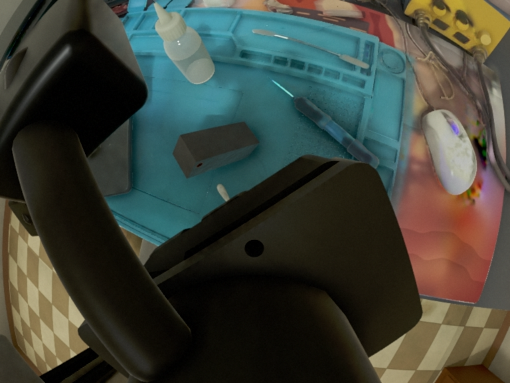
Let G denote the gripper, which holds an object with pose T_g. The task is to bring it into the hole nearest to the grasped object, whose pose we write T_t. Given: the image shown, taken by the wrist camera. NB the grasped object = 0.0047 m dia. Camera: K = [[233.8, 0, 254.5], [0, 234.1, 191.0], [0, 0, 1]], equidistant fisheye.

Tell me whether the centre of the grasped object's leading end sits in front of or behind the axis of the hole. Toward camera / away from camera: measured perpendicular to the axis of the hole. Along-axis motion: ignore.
In front

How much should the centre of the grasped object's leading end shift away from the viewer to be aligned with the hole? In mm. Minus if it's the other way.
12.6

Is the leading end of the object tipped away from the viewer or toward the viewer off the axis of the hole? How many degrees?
Hard to tell from this view: somewhere between 11° toward and 28° away. A closer look or another angle would help.

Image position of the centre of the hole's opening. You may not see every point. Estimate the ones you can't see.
[199, 165]

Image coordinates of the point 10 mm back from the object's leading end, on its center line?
[225, 196]

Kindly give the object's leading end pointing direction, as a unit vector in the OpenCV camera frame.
[-0.53, -0.84, 0.15]

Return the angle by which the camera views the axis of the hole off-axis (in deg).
69

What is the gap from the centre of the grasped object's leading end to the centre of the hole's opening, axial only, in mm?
24.0

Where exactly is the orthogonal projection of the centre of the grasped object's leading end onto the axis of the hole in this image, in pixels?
[215, 191]

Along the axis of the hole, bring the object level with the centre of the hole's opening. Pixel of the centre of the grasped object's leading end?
[200, 156]

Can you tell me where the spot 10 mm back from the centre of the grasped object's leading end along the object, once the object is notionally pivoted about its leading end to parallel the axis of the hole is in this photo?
[226, 196]

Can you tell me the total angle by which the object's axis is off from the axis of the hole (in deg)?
2
